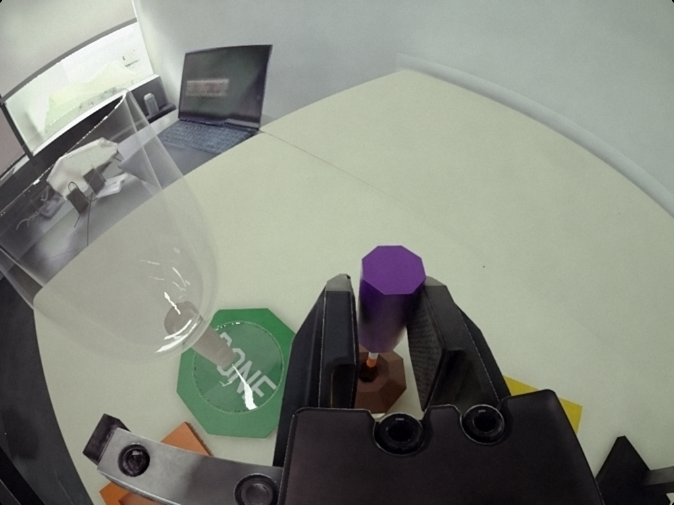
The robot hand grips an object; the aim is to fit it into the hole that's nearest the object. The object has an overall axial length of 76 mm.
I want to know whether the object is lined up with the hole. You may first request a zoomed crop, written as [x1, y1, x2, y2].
[330, 320, 430, 420]
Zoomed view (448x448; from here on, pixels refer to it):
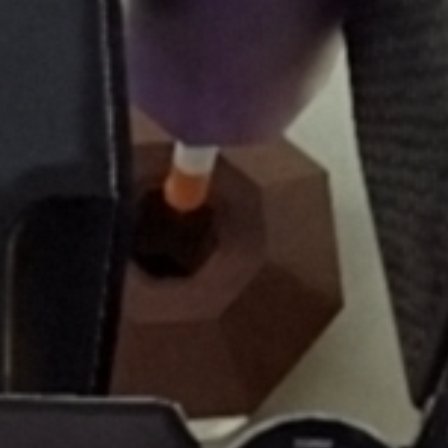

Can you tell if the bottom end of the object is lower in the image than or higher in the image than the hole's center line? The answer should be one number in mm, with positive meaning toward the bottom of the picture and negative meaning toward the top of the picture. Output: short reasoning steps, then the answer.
Lower end at x=184, y=196, hole at x=171, y=229
Gap along the axis ≈ 7.4 mm
Pushed straight in, it lands at x=179, y=212
Its miss has a component of 16.8 px toward the top of the picture
Scale that way ≈ 8.13 px/mm
Offset = 16.8 / 8.13 = 2.1 mm
Answer: -2.1

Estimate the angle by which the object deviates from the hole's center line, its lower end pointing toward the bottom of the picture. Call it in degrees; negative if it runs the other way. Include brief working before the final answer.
Lower end at x=184, y=196
30 mm back along its center line: x=213, y=83
If it were straight, that would be at x=210, y=112
The difference has a component of 29.2 px toward the top of the picture
At about 10.22 px/mm, that's 29.2 / 10.22 = 2.9 mm
Its upper end leans asin(2.9 / 30) = 6° that way, so its lower end points toward the bottom of the picture
Answer: 6

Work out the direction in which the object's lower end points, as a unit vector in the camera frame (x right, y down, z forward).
[0.01, 0.68, 0.74]

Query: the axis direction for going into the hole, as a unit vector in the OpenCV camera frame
[0.03, 0.60, 0.80]

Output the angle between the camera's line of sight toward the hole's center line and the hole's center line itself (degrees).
14°
